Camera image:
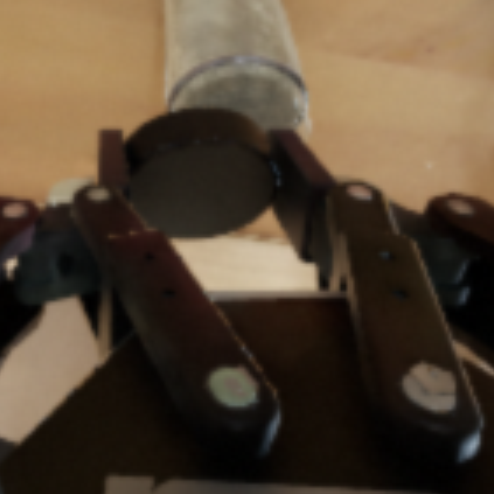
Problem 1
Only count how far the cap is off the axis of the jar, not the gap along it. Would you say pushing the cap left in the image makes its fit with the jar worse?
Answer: Yes
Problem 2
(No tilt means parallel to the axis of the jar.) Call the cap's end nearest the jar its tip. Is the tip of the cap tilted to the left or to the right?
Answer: The tip is tilted to the left.
